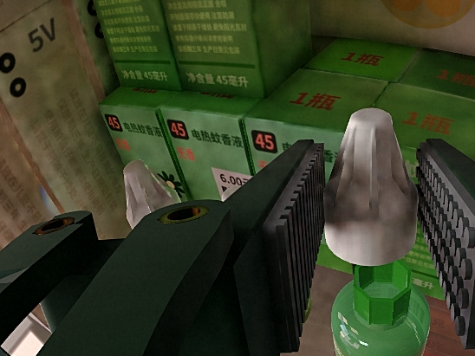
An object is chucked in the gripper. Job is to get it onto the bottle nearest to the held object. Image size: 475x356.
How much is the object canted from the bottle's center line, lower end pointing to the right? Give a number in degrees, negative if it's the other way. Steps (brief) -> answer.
Lower end at (370, 233)
30 mm back along its center line: (370, 146)
If it were straight, that would be at (371, 154)
The difference has a component of 1.0 px to the left
At about 4.01 px/mm, that's 1.0 / 4.01 = 0.2 mm
Its top leans asin(0.2 / 30) = 0° that way
=> 0
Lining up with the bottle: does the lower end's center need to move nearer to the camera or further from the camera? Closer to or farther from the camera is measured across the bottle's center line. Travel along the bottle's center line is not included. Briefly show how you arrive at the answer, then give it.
Lower end at (370, 233), bottle at (382, 277)
Gap along the axis ≈ 25.8 mm
Pushed straight on, it lands at (370, 283)
Its miss has a component of 6.5 px nearer to the camera
Scale that way ≈ 2.35 px/mm
Offset = 6.5 / 2.35 = 2.8 mm
=> Further
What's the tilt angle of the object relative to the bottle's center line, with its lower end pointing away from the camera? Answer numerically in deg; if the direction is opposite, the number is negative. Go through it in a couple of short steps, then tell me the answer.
If it were straight, the object would be seen about 42° from end-on
It's seen about 48° from end-on
Its top leans 48 - 42 = 6° further from the camera, so its lower end points nearer to the camera
=> -6
